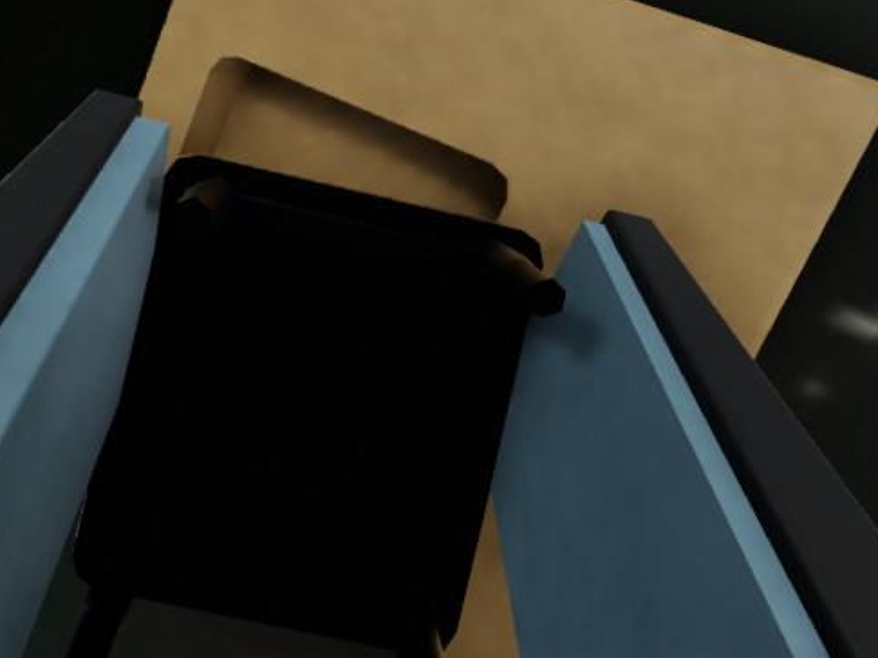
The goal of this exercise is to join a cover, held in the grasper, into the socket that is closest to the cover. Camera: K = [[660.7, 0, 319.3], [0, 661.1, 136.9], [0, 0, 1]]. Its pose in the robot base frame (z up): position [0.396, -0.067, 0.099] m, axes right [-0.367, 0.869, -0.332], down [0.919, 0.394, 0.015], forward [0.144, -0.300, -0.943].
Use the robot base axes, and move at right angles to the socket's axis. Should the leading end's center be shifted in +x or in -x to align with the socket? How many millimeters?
4.7 mm -x
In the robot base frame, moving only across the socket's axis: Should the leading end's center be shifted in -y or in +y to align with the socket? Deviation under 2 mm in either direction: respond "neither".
-y
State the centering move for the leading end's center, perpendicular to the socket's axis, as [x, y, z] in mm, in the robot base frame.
[-4.7, -11.9, 0.0]
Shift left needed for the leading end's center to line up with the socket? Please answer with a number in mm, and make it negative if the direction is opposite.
9.1
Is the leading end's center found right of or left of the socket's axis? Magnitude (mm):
9.1 mm right
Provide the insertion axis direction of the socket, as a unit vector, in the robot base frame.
[0.00, 0.00, -1.00]
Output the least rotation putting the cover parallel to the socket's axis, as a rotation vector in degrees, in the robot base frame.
[20, 9, 0]
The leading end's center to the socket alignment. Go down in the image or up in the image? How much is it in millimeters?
8.9 mm up
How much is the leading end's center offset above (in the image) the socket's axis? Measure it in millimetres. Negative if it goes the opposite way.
-8.9
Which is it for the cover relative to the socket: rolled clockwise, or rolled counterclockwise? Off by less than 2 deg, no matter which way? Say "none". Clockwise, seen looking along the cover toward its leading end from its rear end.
Counterclockwise
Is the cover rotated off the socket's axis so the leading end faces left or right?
Left
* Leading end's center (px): (310, 396)
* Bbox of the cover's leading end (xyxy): [69, 144, 544, 644]
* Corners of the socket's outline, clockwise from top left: (218, 46), (518, 174), (366, 510), (108, 346)
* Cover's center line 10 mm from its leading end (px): (313, 441)
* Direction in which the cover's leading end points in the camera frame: [-0.04, 0.00, 1.00]
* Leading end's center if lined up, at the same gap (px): (230, 302)
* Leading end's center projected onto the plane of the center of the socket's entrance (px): (356, 345)
